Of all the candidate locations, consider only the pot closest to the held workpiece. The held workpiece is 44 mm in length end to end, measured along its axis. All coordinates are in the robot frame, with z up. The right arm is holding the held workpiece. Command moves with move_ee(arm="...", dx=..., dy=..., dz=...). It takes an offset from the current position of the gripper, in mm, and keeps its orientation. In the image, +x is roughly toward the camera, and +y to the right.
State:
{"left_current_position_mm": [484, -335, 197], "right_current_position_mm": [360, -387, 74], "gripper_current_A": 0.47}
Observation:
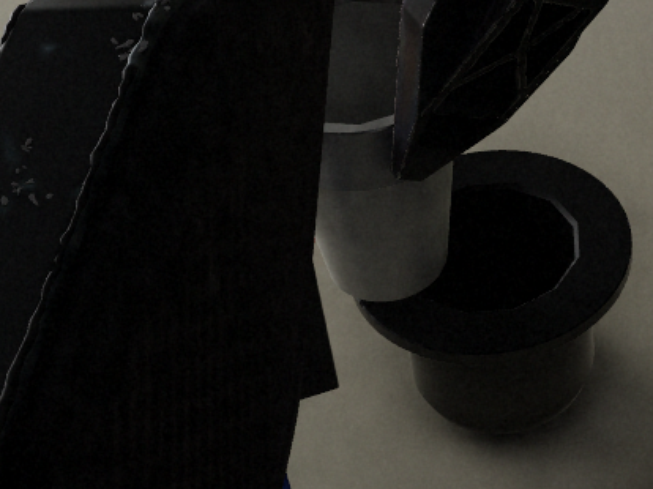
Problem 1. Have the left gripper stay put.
move_ee(arm="left", dx=0, dy=0, dz=0)

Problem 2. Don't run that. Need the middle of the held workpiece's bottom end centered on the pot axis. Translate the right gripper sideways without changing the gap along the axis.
move_ee(arm="right", dx=-8, dy=17, dz=0)
